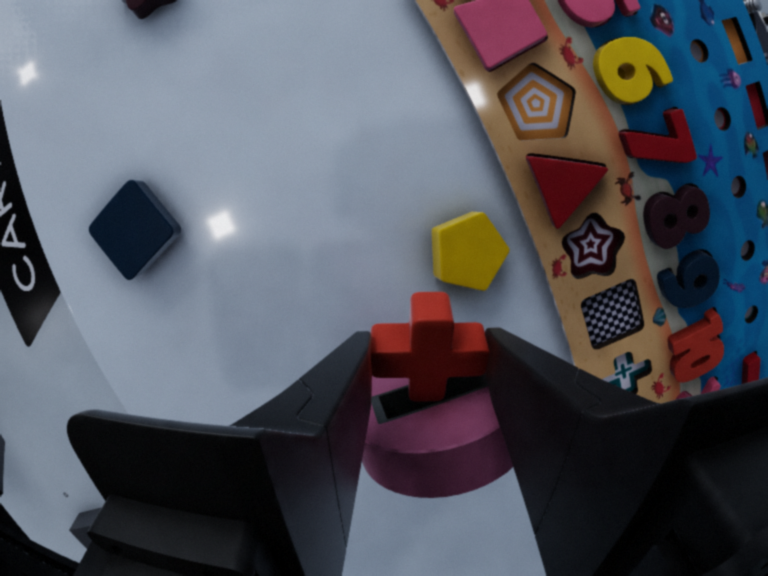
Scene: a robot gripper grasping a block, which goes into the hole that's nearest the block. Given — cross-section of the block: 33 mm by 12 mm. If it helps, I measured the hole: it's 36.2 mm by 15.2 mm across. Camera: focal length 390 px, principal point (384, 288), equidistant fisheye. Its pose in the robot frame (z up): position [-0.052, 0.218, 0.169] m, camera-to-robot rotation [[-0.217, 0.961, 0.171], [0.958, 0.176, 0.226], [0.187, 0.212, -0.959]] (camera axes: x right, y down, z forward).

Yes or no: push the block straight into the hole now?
No. Swing the block's rear end 12° left and 21° away from the camera, pivoting on its leading end. Twist it 15° counterclockwise, as seen from its rear end. Shift the block 3 mm right and 3 mm away from the camera. Then guide it straight in.
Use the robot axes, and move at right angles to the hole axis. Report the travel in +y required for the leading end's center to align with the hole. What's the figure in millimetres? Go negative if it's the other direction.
3
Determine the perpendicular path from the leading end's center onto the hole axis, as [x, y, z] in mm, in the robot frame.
[-1.6, 3.2, -2.8]
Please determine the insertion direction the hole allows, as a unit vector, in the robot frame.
[0.89, 0.46, 0.00]
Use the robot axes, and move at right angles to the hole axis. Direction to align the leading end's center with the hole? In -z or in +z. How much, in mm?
3 mm -z
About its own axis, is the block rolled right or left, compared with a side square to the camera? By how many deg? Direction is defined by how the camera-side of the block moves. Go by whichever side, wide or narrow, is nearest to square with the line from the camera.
7° right
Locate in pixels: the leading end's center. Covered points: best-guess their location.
(425, 387)
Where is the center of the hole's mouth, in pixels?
(435, 389)
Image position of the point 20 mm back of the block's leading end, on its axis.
(429, 341)
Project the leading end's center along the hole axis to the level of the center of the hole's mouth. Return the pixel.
(427, 397)
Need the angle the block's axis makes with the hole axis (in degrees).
24
